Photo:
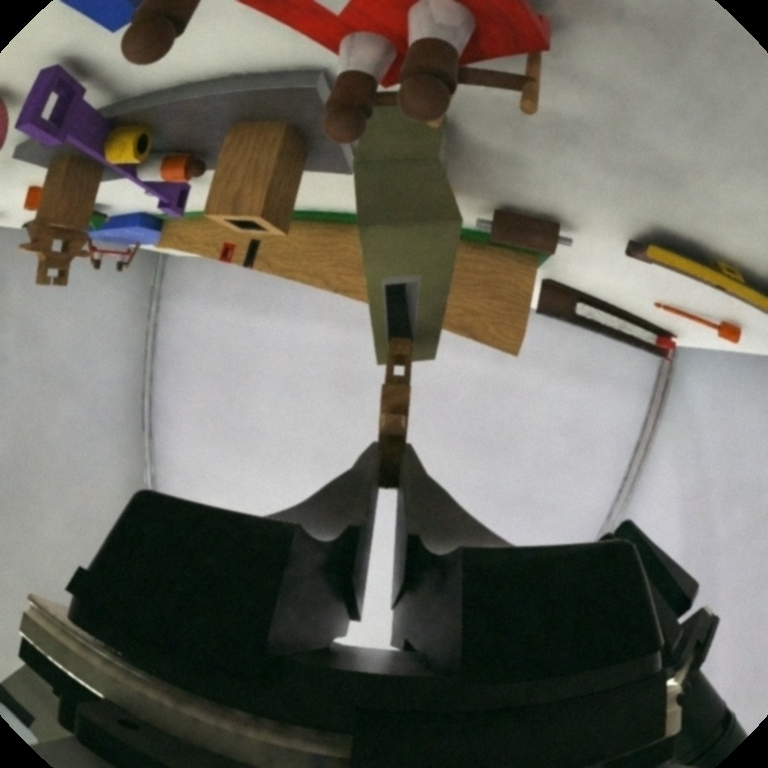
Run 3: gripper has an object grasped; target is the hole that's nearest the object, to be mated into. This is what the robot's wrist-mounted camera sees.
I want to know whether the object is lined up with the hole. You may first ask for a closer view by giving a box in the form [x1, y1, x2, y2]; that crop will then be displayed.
[230, 150, 600, 520]
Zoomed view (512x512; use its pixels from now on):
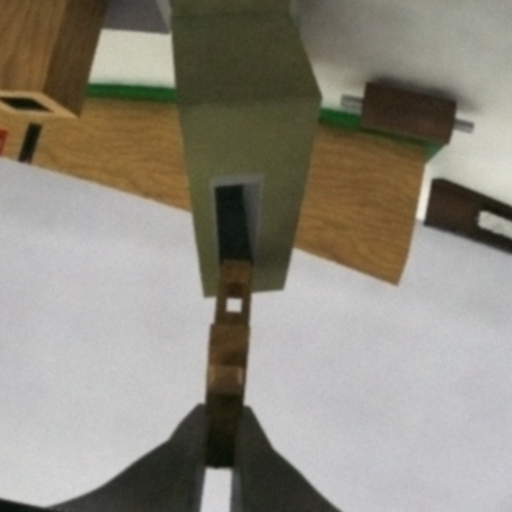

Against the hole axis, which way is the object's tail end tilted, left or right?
left

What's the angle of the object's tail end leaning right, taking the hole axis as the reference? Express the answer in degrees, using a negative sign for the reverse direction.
-11

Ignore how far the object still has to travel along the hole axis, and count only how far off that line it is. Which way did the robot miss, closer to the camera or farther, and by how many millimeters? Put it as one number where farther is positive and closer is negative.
+17 mm

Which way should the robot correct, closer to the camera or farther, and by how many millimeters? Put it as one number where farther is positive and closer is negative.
-17 mm

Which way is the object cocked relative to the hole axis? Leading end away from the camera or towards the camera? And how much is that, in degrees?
1° towards
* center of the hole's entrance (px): (237,232)
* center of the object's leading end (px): (236,268)
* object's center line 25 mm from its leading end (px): (230,345)
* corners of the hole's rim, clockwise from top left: (214,186), (259,182), (253,267), (219,271)
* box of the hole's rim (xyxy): [214, 182, 259, 271]
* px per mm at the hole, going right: 3.6
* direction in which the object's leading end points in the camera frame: [0.09, -0.94, 0.32]
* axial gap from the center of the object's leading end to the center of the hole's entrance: 2 mm
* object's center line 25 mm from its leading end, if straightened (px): (246,344)
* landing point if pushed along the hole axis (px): (235,261)
